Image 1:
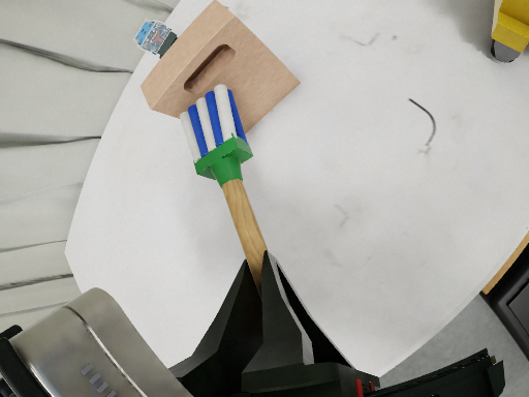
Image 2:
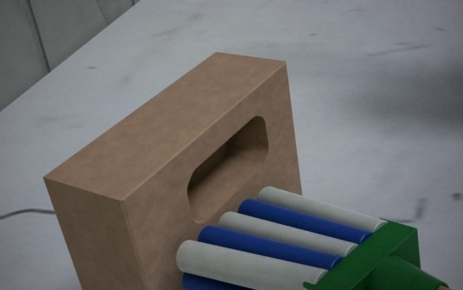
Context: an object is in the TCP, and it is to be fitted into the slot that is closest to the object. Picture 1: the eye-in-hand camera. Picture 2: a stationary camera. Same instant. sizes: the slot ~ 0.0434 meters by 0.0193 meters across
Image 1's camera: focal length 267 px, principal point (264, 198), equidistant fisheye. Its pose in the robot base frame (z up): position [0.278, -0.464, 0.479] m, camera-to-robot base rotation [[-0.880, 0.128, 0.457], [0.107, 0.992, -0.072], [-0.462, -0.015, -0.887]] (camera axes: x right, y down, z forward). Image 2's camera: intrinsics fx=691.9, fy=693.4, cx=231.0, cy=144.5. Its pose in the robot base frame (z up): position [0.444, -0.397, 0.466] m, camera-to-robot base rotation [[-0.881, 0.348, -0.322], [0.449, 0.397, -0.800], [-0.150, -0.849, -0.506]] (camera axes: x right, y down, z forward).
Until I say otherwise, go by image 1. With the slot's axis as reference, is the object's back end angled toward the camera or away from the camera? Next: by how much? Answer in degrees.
Toward, 3 deg
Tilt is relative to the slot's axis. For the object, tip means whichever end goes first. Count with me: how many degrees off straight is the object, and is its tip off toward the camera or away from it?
3 degrees, away from the camera.
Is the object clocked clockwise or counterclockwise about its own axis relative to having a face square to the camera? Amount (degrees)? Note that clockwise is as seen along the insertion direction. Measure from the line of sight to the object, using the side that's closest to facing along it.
Counterclockwise, 28 deg
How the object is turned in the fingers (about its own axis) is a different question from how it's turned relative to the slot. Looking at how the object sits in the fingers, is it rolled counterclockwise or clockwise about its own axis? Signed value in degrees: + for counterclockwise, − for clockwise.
-1
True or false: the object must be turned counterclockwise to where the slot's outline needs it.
True
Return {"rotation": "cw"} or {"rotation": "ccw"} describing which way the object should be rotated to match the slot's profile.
{"rotation": "ccw"}
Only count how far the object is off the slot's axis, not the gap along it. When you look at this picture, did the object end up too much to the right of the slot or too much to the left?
left
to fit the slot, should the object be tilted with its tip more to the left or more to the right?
left
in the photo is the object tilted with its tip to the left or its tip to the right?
right
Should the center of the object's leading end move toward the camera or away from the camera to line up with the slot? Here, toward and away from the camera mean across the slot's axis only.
Toward
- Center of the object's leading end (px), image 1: (204, 103)
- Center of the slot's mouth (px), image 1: (209, 70)
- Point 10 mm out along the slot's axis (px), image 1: (215, 78)
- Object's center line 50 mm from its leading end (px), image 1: (223, 160)
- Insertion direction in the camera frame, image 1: [-0.52, -0.81, 0.28]
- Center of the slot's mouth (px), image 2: (231, 167)
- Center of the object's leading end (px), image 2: (229, 236)
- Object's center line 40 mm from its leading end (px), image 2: (340, 277)
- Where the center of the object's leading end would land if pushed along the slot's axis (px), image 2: (198, 226)
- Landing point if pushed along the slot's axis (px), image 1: (198, 94)
